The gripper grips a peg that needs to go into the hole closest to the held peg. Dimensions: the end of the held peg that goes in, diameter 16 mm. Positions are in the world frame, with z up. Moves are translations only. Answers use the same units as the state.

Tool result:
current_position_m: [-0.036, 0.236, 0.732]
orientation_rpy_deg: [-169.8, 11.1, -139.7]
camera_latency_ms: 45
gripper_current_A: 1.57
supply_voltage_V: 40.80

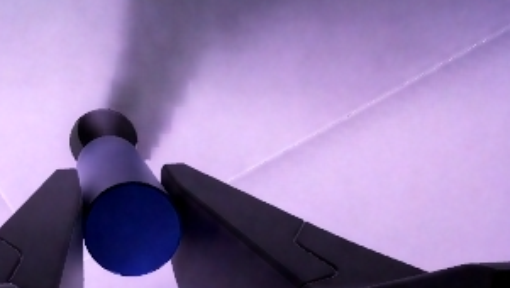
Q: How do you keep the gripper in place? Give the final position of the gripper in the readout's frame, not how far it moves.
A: [-0.036, 0.236, 0.732]
